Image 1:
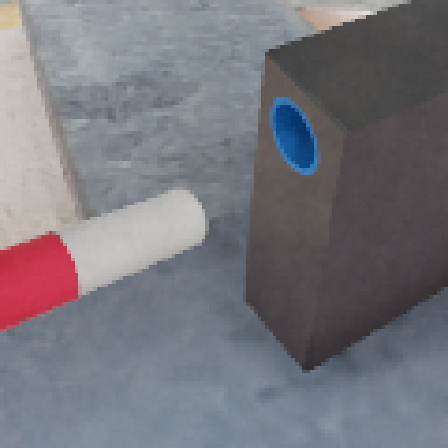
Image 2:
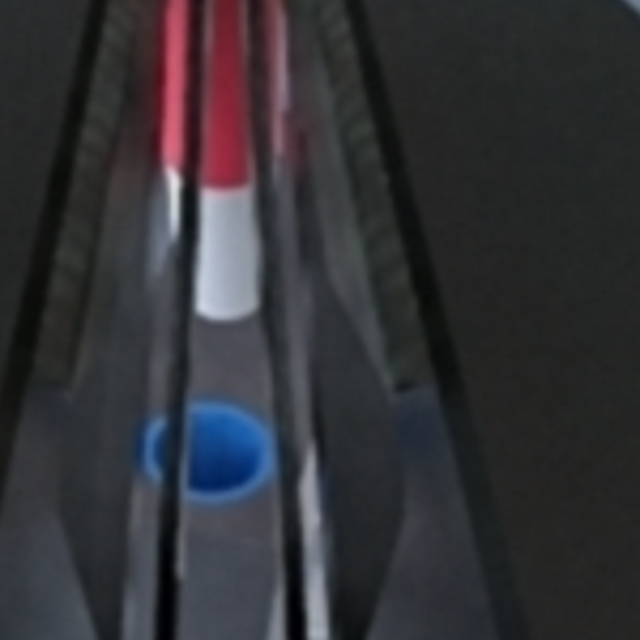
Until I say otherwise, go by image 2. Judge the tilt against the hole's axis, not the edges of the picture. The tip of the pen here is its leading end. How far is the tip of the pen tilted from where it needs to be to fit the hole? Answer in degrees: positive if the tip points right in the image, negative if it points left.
+3°

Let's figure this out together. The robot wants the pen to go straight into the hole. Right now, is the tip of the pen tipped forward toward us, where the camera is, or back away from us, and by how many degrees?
Back away from us, 8 degrees.

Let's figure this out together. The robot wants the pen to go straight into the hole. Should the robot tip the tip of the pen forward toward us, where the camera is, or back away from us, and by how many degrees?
Forward toward us, 8 degrees.

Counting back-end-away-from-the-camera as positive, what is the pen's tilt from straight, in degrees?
-8 degrees

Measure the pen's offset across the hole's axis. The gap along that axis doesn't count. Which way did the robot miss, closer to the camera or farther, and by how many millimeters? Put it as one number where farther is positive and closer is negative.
+6 mm

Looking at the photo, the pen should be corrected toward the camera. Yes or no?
Yes

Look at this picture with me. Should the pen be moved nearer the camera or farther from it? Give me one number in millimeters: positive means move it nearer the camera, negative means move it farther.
+6 mm
